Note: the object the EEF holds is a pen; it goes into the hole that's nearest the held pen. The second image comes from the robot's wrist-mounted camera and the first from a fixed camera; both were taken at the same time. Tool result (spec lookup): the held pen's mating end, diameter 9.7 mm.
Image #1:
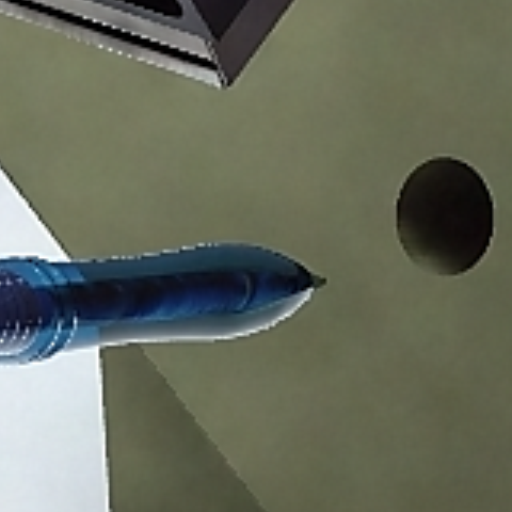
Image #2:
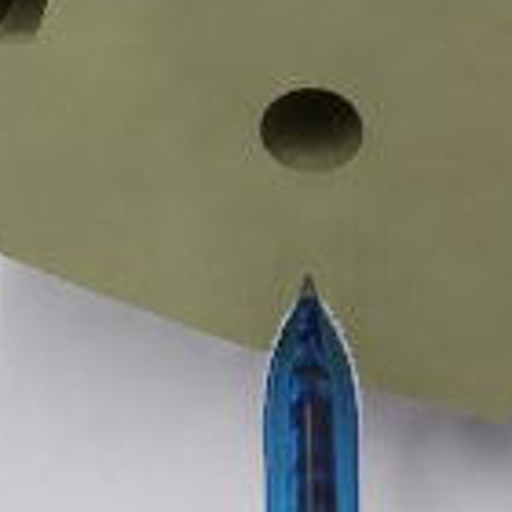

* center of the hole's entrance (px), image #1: (444, 217)
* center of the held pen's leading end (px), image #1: (325, 281)
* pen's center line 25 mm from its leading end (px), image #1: (190, 294)
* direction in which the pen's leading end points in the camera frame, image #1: [0.58, -0.02, 0.81]
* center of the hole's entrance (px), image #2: (311, 131)
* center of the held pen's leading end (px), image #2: (308, 275)
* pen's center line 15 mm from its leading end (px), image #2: (310, 376)
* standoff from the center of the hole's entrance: 18.8 mm
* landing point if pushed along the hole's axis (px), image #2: (314, 175)
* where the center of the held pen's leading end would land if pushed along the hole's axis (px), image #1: (428, 277)
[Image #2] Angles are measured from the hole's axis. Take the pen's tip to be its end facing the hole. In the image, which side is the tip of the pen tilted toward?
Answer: Left
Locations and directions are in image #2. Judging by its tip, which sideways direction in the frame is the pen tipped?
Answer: Left
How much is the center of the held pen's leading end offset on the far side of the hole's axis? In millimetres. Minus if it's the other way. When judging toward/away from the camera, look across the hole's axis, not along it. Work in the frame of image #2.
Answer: 6.8
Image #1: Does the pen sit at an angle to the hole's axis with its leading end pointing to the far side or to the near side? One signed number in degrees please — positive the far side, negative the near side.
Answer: 2.8
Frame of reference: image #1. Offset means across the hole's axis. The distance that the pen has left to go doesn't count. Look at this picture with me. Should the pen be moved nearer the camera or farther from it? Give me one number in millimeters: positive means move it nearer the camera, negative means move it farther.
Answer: +2.4 mm
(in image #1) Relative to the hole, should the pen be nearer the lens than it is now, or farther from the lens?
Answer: Nearer
